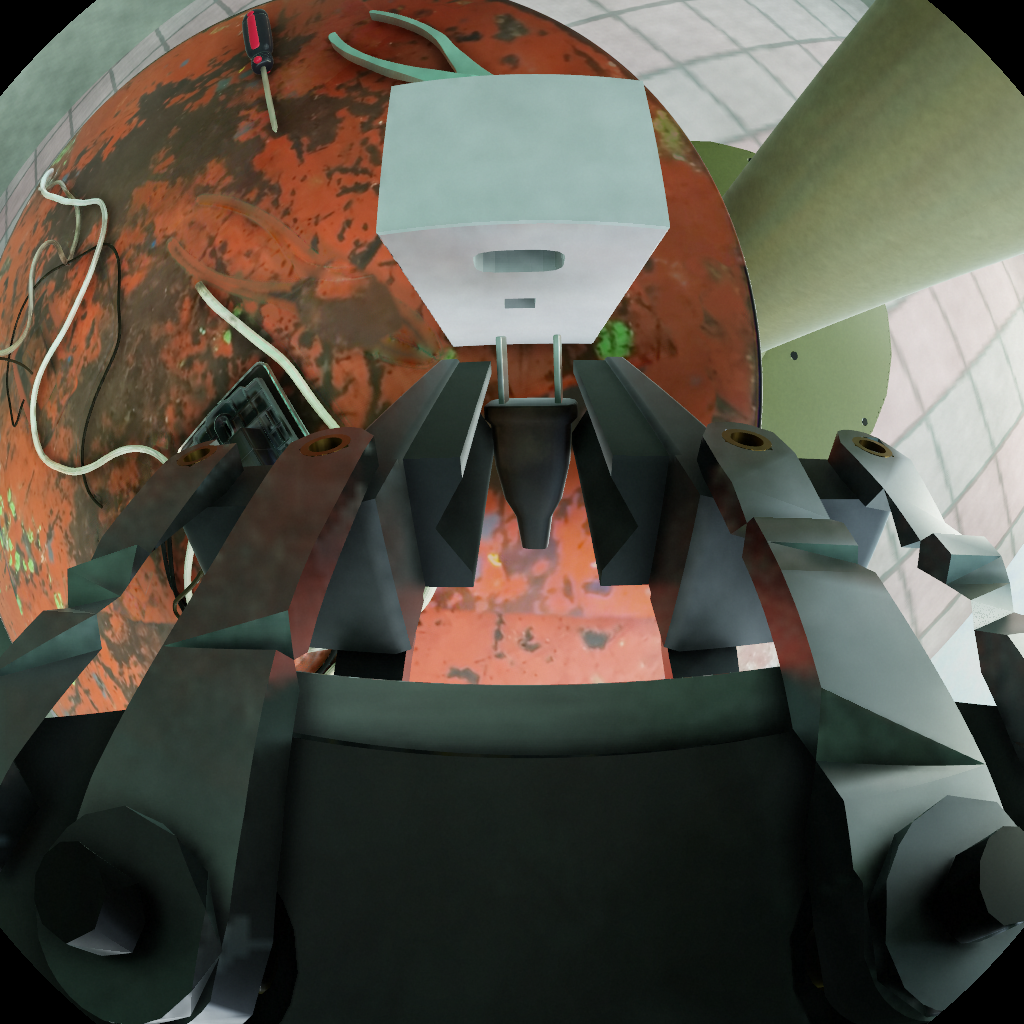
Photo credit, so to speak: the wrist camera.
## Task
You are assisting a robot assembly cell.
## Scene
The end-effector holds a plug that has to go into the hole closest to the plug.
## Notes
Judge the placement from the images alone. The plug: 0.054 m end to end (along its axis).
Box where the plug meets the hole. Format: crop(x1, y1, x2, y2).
crop(260, 40, 810, 590)
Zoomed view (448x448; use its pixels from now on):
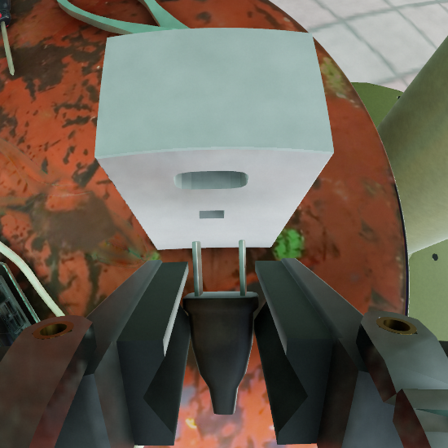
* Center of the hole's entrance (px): (211, 180)
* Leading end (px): (219, 240)
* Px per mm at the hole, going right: 3.3
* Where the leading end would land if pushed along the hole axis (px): (216, 174)
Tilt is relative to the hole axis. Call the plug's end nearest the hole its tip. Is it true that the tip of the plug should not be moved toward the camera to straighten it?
Yes
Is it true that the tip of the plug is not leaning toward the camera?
No
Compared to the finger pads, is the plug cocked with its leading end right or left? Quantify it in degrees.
Left, 1°
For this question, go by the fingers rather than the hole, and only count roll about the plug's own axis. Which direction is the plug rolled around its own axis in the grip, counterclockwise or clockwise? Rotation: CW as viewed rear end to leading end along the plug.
Counterclockwise
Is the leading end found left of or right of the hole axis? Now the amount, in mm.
Right, 1.8 mm
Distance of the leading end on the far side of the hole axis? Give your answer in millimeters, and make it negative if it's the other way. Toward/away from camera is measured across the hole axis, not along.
-4.4
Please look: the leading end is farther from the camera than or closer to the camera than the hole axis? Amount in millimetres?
Closer, 4.4 mm
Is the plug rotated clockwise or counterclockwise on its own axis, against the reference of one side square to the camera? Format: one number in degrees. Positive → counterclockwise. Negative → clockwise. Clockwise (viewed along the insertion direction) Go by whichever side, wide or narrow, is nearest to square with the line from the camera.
+8
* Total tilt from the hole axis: 15°
